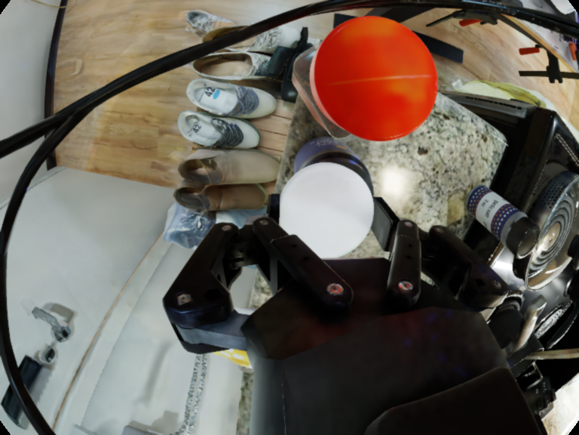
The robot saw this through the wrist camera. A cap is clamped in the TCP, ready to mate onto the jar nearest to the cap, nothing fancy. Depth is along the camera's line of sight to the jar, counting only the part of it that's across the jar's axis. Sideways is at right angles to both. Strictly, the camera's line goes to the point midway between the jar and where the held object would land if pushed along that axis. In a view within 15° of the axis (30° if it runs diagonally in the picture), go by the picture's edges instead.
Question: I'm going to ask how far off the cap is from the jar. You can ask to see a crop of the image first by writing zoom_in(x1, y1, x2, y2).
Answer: zoom_in(210, 100, 410, 300)
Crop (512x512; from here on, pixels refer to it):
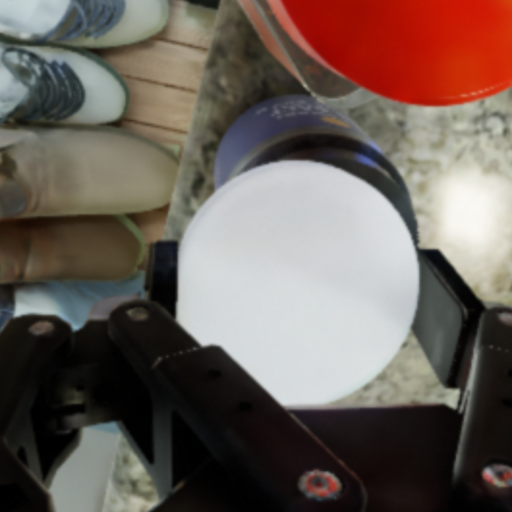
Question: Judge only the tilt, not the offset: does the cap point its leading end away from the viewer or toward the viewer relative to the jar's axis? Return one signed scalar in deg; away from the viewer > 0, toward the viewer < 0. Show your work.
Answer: Leading end at (294, 282)
10 mm back along its center line: (301, 292)
If it were straight, that would be at (299, 300)
The difference has a component of 6.7 px toward the viewer
At about 3.37 px/mm, that's 6.7 / 3.37 = 2.0 mm
Its back end leans asin(2.0 / 10) = 12° that way, so its leading end points away from the viewer
Final answer: 12
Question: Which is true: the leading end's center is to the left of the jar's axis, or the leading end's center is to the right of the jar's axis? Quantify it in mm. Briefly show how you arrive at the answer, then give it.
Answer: Leading end at (294, 282), jar at (326, 254)
Gap along the axis ≈ 14.4 mm
Pushed straight on, it lands at (287, 259)
Its miss has a component of 38.6 px to the left
Scale that way ≈ 3.4 px/mm
Offset = 38.6 / 3.4 = 11.4 mm
Final answer: Left, 11.4 mm
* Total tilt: 13 deg
